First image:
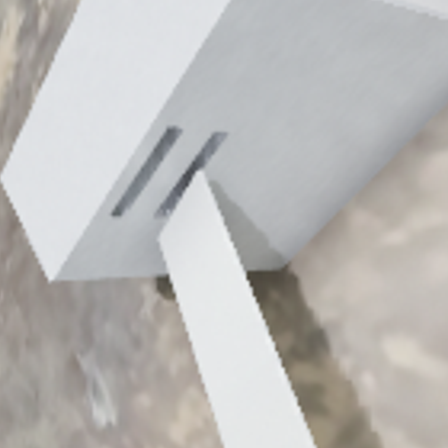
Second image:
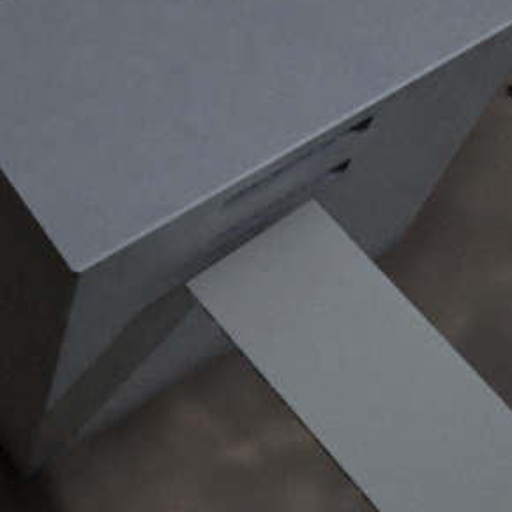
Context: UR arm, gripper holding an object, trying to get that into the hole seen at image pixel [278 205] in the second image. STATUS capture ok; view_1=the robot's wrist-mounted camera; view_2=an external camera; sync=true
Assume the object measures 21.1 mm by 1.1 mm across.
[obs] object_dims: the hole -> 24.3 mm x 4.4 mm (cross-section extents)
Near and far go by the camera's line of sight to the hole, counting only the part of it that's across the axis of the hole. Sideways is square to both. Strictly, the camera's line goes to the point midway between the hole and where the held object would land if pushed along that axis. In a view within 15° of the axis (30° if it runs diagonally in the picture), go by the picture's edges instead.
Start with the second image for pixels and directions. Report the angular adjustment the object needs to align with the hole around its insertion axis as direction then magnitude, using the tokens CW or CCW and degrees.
CW 8

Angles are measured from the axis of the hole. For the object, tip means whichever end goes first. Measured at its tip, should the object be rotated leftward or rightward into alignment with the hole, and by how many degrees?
Rightward, 5°

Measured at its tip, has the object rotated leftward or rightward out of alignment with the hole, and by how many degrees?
Leftward, 5°

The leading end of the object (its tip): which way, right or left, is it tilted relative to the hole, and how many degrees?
Left, 5°

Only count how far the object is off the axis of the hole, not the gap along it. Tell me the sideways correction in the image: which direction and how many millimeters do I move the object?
Right, 6.0 mm

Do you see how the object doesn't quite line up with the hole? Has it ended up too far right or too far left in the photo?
It's ended up too far left.

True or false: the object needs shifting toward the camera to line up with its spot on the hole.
False

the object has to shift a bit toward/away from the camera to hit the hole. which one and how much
away, 2.2 mm

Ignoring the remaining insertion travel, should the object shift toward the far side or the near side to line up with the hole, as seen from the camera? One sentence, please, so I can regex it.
It should shift toward the far side.

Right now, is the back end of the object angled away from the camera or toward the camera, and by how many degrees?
Toward the camera, 15 degrees
